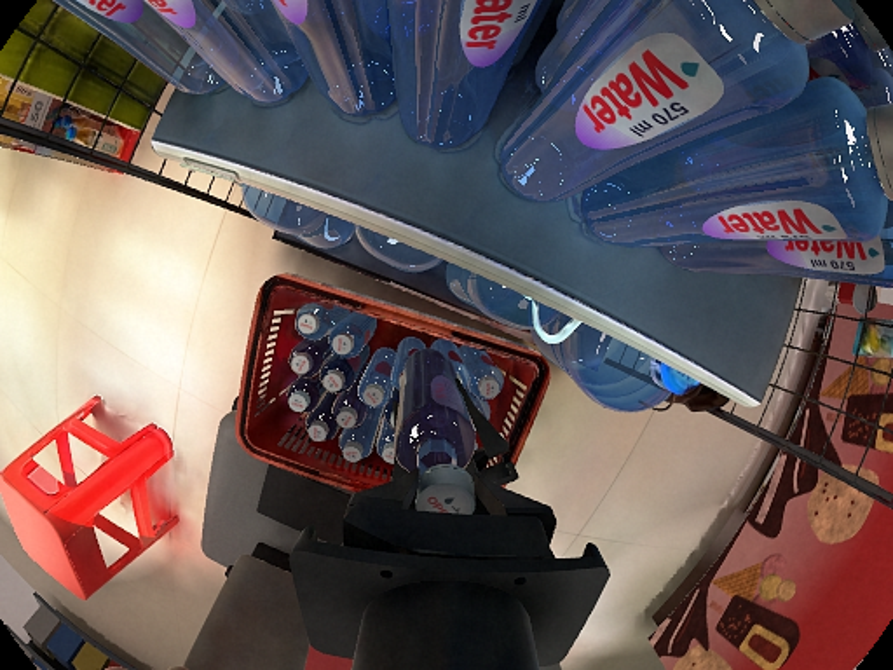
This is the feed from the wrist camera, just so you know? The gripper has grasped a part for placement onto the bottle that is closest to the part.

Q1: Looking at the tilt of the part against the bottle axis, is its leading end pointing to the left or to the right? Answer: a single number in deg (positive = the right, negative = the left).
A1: 5
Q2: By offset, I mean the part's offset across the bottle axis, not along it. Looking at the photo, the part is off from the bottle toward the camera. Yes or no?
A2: Yes
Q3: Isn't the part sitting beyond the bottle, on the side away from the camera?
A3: No
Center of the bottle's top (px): x=437, y=466
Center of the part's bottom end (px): x=445, y=487
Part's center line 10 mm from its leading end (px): x=445, y=497
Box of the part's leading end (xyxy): [417, 463, 473, 509]
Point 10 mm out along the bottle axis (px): x=437, y=474
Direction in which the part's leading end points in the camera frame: [0.01, -0.17, 0.99]
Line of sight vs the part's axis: 34°
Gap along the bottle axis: 29.2 mm
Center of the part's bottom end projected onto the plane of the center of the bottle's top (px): x=442, y=462
